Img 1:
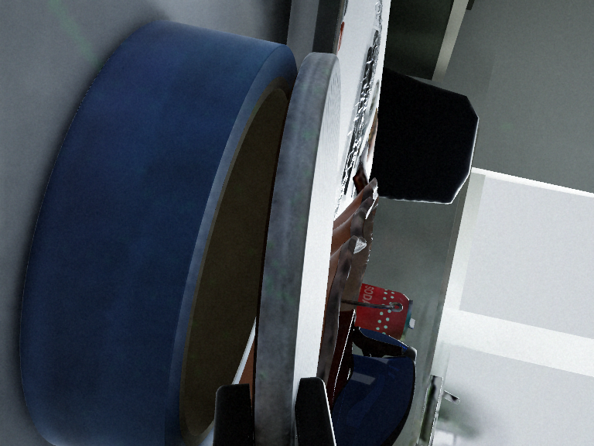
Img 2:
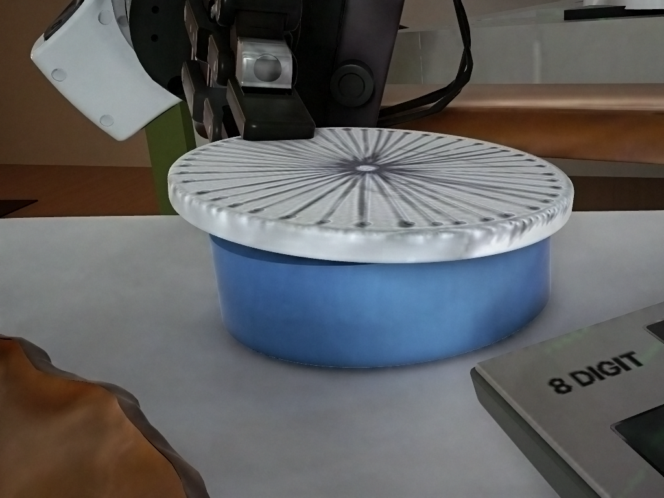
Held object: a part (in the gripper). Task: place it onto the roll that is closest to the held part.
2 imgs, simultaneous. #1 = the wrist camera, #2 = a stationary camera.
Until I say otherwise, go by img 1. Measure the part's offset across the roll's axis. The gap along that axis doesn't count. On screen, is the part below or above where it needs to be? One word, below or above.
above
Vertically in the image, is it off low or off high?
High
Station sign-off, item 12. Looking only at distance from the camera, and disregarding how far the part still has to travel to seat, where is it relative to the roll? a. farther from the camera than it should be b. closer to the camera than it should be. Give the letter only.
a
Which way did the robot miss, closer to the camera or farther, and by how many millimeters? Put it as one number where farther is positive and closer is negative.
+16.1 mm
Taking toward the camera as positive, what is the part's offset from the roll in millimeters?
-16.1 mm
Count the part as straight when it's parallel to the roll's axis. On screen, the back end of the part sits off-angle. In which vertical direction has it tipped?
Up
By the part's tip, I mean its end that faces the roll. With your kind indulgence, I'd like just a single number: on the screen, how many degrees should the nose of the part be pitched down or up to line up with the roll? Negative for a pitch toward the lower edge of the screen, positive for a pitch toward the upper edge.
+8°
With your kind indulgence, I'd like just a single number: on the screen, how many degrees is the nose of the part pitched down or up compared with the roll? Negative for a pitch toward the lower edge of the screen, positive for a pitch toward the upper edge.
-8°
